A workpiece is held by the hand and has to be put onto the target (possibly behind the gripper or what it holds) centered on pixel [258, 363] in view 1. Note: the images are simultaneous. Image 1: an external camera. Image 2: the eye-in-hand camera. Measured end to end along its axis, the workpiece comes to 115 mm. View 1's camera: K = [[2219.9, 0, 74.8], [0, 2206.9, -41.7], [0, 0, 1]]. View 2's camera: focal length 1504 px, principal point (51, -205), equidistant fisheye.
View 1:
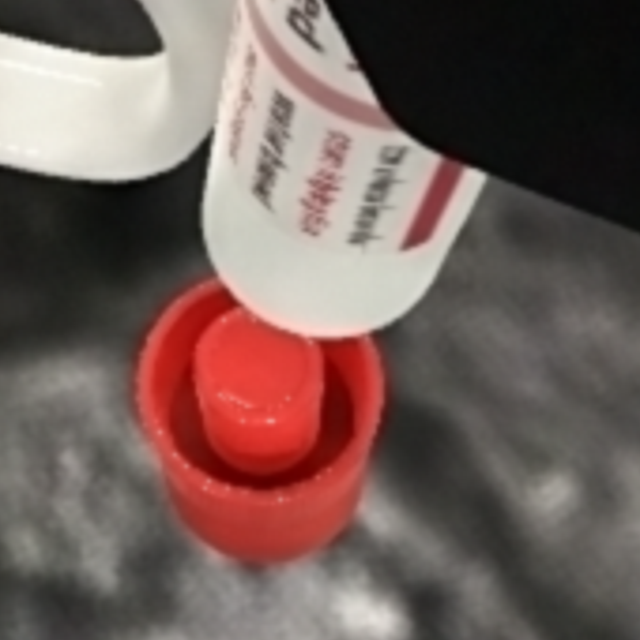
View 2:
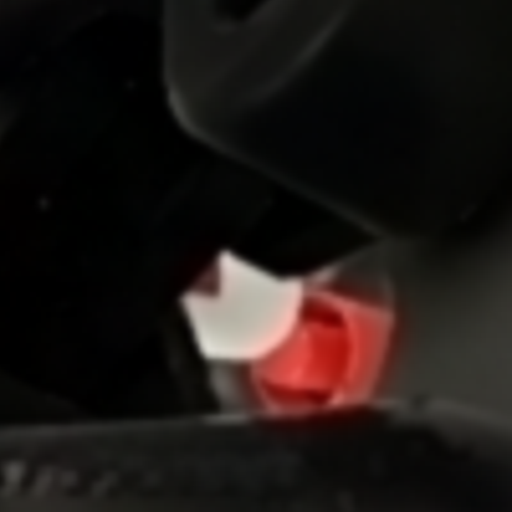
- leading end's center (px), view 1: (322, 223)
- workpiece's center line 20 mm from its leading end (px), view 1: (358, 119)
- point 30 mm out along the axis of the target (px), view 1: (249, 213)
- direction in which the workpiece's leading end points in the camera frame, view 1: [-0.01, 0.43, 0.90]
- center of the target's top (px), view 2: (281, 350)
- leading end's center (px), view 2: (248, 295)
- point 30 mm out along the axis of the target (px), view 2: (134, 322)
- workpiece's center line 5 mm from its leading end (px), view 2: (226, 292)
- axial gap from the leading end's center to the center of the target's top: 14.1 mm
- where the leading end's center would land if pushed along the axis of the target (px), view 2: (312, 309)
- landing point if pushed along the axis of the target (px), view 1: (321, 292)
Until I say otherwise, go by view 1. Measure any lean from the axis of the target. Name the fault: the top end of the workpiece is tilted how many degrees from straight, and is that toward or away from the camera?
3 degrees toward the camera
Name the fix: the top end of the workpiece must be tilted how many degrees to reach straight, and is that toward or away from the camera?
3 degrees away from the camera
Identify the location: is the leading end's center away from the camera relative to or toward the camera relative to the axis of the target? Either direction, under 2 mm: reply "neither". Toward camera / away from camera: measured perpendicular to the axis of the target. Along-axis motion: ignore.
away
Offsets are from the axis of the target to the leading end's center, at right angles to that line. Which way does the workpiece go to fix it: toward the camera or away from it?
Toward the camera, 5.5 mm.
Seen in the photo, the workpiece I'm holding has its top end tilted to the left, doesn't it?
No
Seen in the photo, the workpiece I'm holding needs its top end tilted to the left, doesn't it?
Yes
